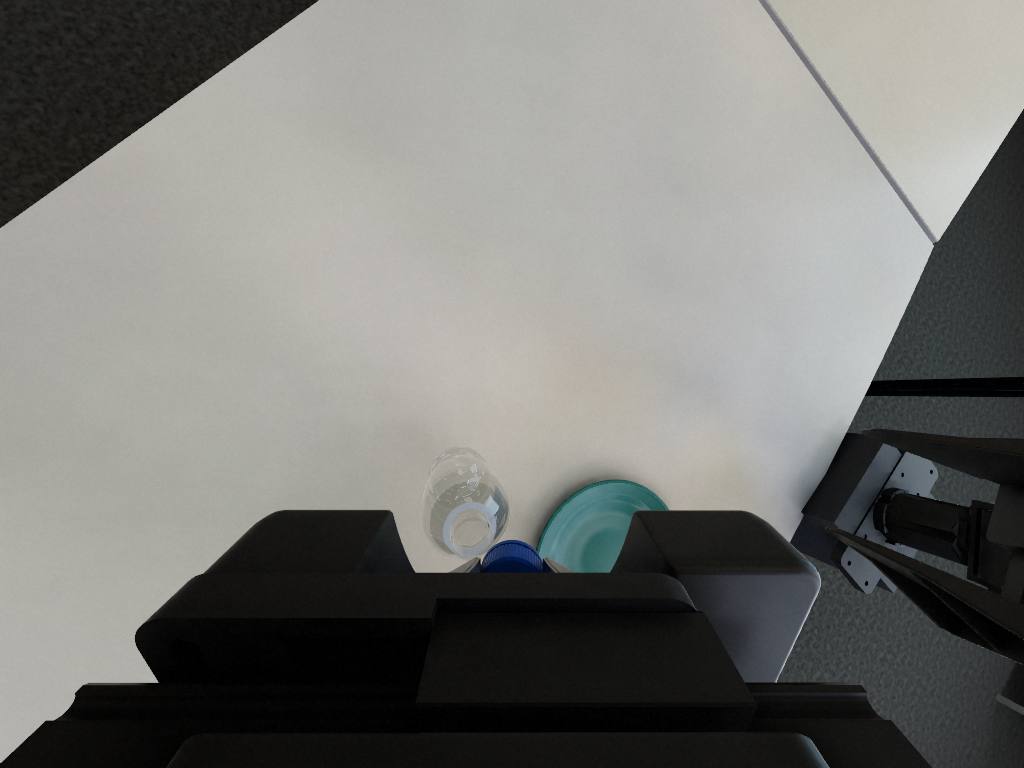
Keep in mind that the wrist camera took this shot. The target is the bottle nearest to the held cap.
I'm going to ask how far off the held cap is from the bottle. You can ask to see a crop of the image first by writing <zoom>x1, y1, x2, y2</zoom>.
<zoom>420, 440, 600, 620</zoom>
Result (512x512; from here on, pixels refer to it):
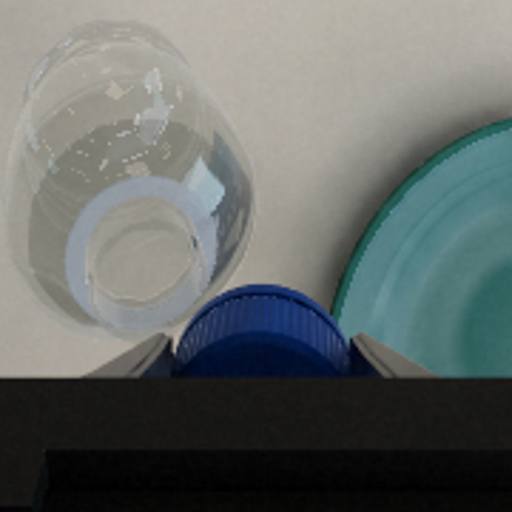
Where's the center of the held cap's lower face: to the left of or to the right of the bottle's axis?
right
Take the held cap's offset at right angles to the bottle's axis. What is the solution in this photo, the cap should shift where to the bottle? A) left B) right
A
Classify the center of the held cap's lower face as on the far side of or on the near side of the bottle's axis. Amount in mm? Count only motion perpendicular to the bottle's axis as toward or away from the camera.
7.3 mm to the far side
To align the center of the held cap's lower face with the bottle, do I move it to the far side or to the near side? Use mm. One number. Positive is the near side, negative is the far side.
+7.3
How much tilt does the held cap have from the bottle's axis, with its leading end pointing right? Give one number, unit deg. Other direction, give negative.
+14.5
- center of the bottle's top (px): (148, 281)
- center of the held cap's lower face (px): (263, 373)
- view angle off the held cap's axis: 30.9 deg
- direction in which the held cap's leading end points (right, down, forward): [0.03, 0.01, 1.00]
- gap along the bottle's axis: 30.4 mm
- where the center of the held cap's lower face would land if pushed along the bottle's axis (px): (228, 286)
